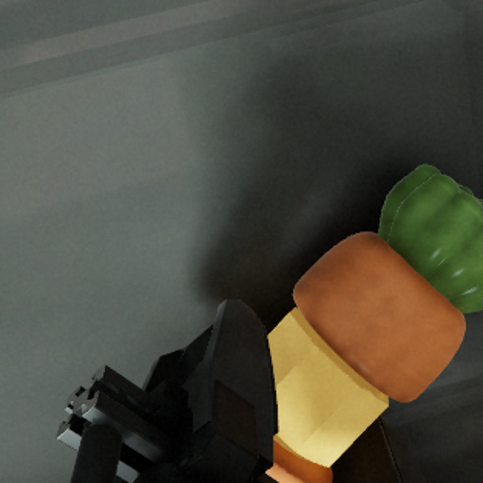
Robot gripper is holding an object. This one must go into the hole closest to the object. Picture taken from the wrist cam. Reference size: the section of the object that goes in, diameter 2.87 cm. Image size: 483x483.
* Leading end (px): [340, 353]
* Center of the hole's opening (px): [347, 348]
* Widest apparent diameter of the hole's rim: 138 px
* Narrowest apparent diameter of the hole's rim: 21 px
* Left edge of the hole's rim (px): [298, 300]
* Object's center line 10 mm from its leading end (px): [309, 386]
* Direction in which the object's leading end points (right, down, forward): [0.67, -0.74, -0.12]
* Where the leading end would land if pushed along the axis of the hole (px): [345, 348]

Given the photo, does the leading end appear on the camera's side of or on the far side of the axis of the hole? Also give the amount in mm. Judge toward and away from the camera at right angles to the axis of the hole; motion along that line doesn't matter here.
Unclear from this view: somewhere between 8.0 mm to the camera's side and 2.0 mm to the far side. I'd look again from closer, or from another side.

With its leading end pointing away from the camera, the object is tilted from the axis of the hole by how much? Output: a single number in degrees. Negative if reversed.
0
